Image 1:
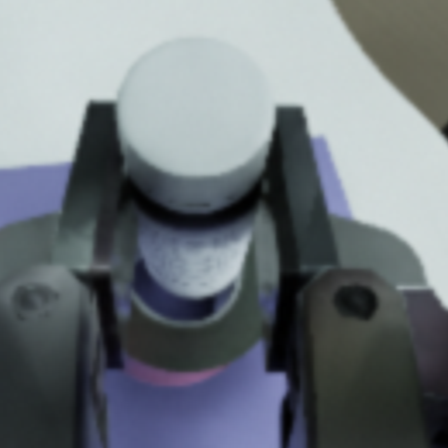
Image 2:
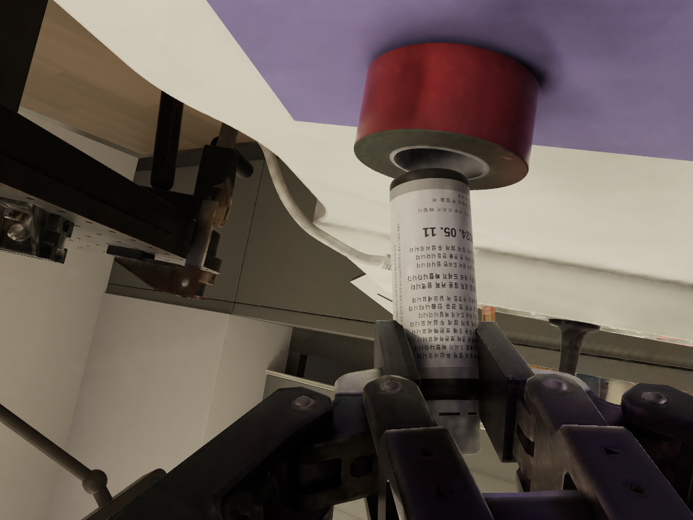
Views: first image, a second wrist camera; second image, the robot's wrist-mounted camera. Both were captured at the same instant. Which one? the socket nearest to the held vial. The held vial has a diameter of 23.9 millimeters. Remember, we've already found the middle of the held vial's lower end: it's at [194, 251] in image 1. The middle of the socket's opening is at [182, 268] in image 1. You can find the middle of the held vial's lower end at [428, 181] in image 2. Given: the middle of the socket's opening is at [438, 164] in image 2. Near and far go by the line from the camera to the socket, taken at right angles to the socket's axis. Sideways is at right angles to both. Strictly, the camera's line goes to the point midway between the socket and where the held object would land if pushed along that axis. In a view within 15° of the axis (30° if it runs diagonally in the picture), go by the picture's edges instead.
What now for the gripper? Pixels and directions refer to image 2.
Tilt the held vial's back end 11° left and 5° away from the camera, pivoting on its leading end. Move the held vial 2 mm right and 2 mm towards the camera. Then push it straight in.
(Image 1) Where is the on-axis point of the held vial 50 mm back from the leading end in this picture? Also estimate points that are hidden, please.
[195, 178]
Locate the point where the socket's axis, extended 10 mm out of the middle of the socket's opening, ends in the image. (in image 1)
[190, 254]
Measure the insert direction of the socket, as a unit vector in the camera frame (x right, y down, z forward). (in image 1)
[-0.23, 0.54, 0.81]
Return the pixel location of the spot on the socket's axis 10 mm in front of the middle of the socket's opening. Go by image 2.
[433, 196]
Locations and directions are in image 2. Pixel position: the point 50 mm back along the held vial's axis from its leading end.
[436, 347]
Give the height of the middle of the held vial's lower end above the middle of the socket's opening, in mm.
5 mm
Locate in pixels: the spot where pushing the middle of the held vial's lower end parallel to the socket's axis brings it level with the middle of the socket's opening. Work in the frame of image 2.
[431, 166]
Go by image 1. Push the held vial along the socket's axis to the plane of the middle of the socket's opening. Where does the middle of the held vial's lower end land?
[190, 258]
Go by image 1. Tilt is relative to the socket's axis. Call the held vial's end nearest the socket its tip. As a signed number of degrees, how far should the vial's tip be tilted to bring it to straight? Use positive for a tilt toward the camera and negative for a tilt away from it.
+11°
